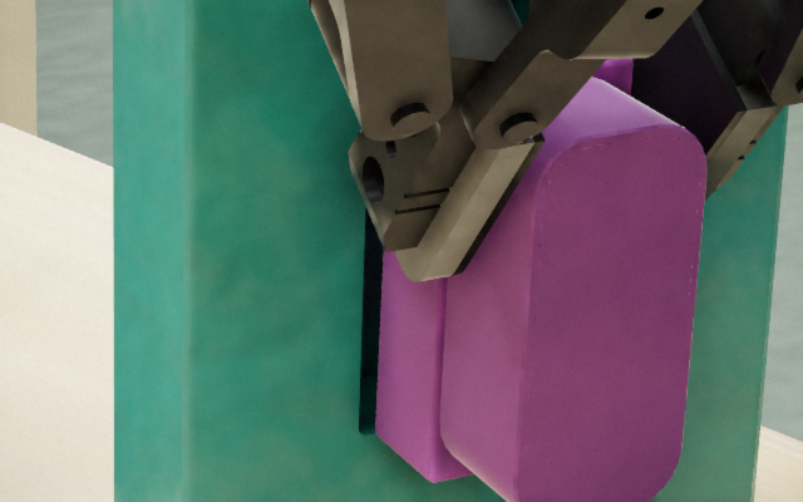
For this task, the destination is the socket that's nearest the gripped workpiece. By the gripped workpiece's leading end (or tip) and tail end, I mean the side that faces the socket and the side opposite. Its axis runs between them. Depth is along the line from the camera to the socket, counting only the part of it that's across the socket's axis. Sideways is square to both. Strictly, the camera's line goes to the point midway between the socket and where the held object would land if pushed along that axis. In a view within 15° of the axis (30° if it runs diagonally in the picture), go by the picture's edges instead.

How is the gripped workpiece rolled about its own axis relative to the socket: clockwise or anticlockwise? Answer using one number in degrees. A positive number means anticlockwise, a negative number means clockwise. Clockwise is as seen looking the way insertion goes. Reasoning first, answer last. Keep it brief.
Across its leading end, its midline runs from x=461, y=419 to x=483, y=31
Matched to the socket, that would run from x=460, y=419 to x=483, y=31
So it's rolled about 0°
Answer: 0

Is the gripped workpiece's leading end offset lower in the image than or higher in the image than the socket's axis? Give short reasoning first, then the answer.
Leading end at x=472, y=231, socket at x=470, y=211
Gap along the axis ≈ 1.0 mm
Pushed straight in, it lands at x=468, y=229
Its miss has a component of 15.1 px toward the bottom of the picture
Scale that way ≈ 6.65 px/mm
Offset = 15.1 / 6.65 = 2.3 mm
Answer: lower

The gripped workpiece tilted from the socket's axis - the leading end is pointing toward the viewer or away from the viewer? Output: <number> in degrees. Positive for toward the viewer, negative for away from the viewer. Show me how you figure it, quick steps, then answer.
If it were straight, the gripped workpiece would be seen about 36° from end-on
It's seen about 37° from end-on
Its tail end leans 37 - 36 = 1° away from the viewer, so its leading end points toward the viewer
Answer: 1

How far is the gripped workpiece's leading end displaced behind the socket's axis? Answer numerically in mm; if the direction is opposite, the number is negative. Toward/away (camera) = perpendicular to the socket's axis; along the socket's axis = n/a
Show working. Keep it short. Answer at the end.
Leading end at x=472, y=231, socket at x=470, y=211
Gap along the axis ≈ 1.0 mm
Pushed straight in, it lands at x=468, y=229
Its miss has a component of 8.9 px away from the viewer
Scale that way ≈ 5.39 px/mm
Offset = 8.9 / 5.39 = 1.7 mm
Answer: 1.7
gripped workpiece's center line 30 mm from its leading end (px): x=576, y=305
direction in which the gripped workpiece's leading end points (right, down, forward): [-0.48, -0.36, 0.80]
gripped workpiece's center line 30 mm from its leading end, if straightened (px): x=574, y=301
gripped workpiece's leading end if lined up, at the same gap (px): x=473, y=213
